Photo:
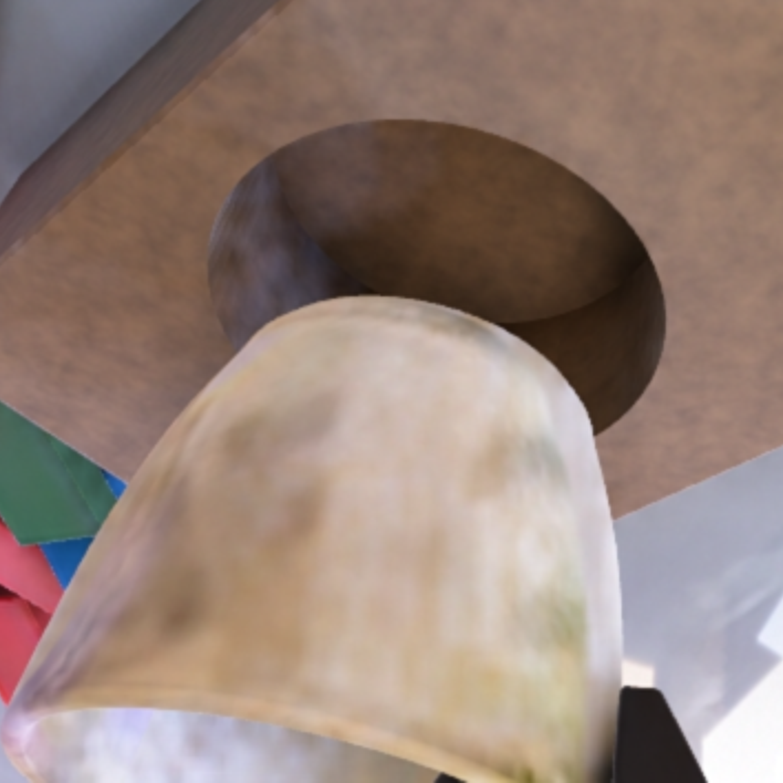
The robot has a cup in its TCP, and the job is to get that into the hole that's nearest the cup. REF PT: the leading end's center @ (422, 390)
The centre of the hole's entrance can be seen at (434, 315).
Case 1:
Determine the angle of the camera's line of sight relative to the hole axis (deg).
44°
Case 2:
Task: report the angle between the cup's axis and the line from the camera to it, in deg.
57°
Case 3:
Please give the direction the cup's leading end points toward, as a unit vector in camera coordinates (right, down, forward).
[0.18, -0.80, 0.57]
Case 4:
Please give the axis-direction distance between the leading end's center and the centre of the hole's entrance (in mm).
16 mm
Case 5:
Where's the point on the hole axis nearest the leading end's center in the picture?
(410, 405)
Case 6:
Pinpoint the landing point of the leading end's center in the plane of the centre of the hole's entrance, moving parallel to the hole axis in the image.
(445, 299)
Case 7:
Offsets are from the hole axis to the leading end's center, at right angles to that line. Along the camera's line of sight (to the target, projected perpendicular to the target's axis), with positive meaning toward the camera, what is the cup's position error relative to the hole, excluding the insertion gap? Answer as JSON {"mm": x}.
{"mm": 3}
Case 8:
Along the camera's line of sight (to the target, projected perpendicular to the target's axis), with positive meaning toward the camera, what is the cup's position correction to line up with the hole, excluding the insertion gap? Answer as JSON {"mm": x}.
{"mm": -3}
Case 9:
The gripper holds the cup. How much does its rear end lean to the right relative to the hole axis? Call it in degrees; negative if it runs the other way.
-1
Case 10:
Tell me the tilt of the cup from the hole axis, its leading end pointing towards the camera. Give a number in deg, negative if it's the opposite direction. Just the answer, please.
9
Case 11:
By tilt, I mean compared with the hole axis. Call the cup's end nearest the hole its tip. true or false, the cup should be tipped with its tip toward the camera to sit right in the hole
false
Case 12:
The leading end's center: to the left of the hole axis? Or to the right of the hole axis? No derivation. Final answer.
Right
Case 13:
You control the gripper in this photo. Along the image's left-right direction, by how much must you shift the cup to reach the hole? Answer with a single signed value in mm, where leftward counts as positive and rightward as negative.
+1 mm
